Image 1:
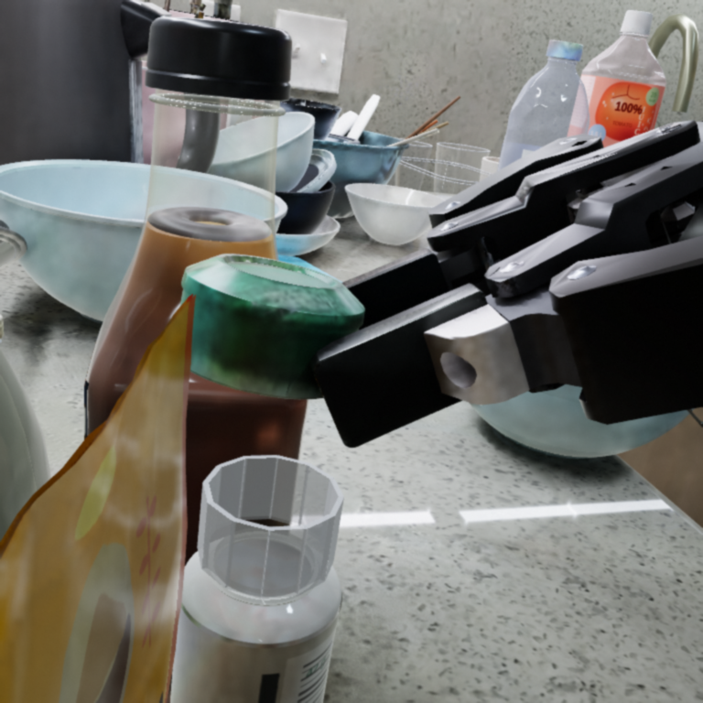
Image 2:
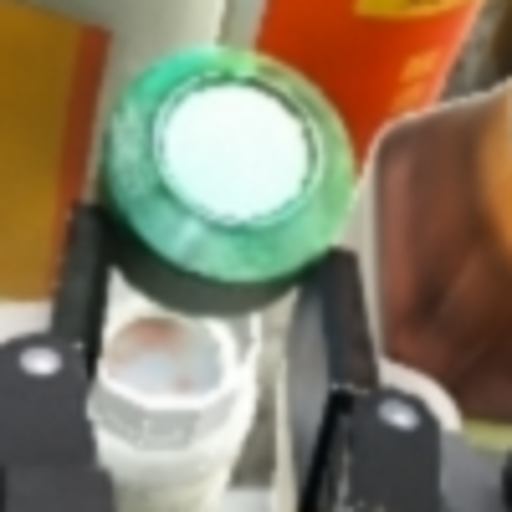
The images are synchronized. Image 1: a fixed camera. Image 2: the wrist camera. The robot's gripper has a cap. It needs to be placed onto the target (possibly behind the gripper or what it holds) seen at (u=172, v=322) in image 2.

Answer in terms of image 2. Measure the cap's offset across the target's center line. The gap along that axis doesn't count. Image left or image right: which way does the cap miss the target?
Image right

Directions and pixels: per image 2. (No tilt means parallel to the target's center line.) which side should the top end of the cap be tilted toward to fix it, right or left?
left

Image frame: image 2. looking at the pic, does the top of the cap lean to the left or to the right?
right

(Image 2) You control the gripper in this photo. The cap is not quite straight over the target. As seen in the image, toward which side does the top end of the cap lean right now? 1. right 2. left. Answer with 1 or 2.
1

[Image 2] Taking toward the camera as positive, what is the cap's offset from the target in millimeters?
-7 mm

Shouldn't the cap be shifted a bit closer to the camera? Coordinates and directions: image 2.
Yes

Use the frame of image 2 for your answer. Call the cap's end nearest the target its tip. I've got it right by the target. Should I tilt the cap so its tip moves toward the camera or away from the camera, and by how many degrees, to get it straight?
Tip toward the camera, 5°

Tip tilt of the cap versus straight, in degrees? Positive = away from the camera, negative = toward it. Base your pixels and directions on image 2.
+5°

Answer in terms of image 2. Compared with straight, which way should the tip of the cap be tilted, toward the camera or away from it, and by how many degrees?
Toward the camera, 5°
